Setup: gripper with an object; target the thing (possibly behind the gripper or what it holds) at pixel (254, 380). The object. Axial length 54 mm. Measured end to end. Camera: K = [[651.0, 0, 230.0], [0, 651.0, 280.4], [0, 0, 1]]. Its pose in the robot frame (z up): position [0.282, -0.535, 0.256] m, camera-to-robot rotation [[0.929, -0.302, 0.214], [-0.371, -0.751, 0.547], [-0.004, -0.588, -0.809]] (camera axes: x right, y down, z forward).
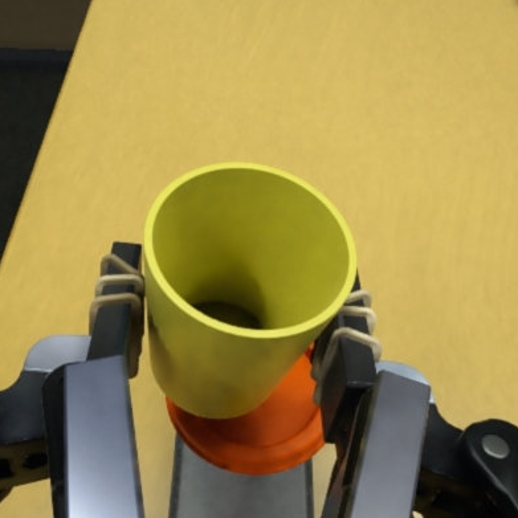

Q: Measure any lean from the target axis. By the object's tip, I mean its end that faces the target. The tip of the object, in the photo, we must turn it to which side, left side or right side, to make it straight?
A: right

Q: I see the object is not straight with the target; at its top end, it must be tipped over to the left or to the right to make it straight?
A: It must be tipped to the left.

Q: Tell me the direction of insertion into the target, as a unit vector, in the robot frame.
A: [0.00, 0.00, -1.00]

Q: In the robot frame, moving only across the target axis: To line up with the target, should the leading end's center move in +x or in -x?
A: +x

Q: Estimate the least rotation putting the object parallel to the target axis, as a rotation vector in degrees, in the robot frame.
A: [-6, -8, 0]

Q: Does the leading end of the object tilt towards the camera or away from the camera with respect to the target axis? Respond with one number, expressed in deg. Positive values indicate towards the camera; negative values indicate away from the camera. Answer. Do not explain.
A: -2

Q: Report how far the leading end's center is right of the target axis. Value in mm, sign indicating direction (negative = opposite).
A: -11.2

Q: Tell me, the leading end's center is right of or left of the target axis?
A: Left

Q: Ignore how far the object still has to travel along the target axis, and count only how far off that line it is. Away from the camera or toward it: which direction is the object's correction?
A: Toward the camera.

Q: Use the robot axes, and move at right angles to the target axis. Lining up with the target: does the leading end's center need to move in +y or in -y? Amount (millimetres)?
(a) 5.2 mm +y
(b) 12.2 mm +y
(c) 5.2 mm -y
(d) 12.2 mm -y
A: c
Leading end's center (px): (215, 357)
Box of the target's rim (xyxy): [187, 322, 322, 444]
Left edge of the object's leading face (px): (149, 352)
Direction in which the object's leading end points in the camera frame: [-0.16, 0.55, 0.82]
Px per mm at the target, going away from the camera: 3.1
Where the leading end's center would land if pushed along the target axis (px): (216, 376)
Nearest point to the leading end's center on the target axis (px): (255, 361)
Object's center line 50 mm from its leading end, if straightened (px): (209, 242)
